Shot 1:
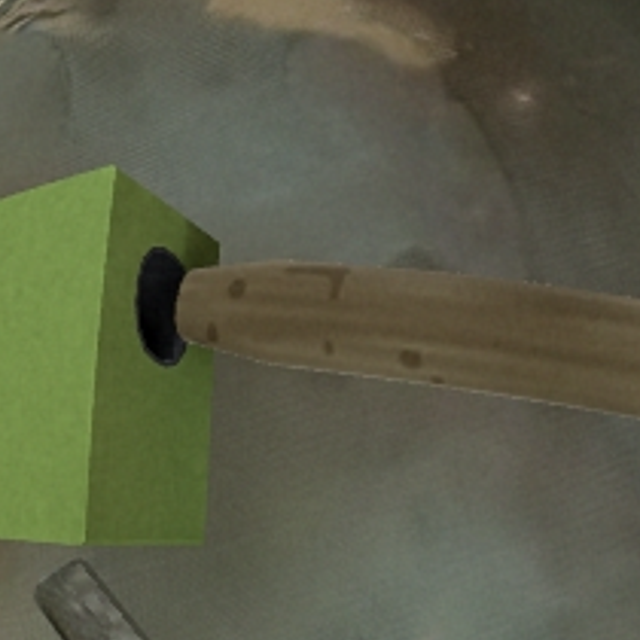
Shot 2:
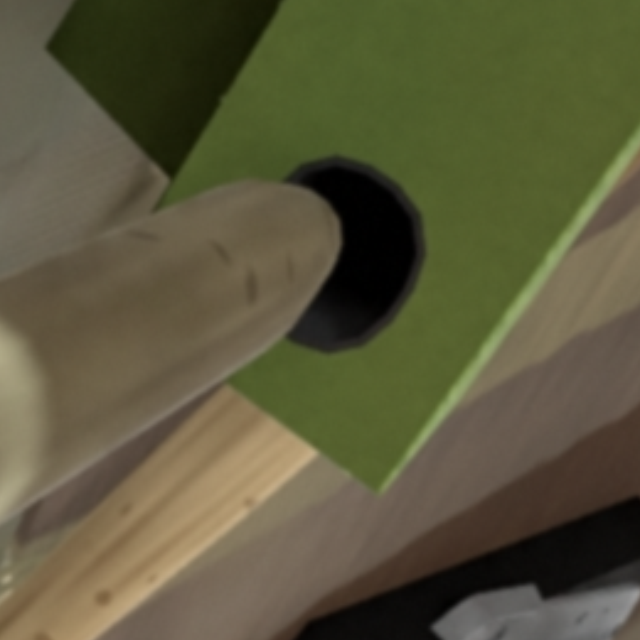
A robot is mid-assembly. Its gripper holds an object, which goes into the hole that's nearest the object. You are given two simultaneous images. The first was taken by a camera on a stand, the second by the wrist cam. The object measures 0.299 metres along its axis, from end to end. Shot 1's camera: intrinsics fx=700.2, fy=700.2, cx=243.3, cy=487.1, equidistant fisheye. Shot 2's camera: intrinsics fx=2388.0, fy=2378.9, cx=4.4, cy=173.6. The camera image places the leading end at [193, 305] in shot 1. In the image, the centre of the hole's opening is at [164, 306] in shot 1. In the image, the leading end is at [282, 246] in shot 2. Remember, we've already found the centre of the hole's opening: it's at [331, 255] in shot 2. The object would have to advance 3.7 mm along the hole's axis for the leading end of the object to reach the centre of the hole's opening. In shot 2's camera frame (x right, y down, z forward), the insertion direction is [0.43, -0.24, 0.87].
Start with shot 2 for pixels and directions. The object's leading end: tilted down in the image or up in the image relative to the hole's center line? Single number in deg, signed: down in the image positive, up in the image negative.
8
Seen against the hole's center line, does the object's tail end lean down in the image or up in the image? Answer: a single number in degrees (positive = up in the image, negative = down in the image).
8
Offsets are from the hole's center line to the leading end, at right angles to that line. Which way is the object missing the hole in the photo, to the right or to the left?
It's missing it to the left.
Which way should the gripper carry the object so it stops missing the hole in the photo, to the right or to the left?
It should carry it to the right.
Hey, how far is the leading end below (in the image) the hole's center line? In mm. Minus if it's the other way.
-1.5
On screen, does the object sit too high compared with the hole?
Yes
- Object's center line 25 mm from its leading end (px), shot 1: [302, 313]
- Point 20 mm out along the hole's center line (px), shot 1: [252, 295]
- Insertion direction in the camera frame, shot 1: [-0.90, -0.02, 0.45]
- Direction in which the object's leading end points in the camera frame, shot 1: [-0.88, -0.18, 0.45]
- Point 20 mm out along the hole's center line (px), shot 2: [276, 302]
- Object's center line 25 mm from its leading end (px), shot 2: [226, 278]
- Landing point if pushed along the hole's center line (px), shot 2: [292, 238]
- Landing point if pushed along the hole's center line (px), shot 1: [178, 307]
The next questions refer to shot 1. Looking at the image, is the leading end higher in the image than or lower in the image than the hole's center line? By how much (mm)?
Lower, 0.7 mm
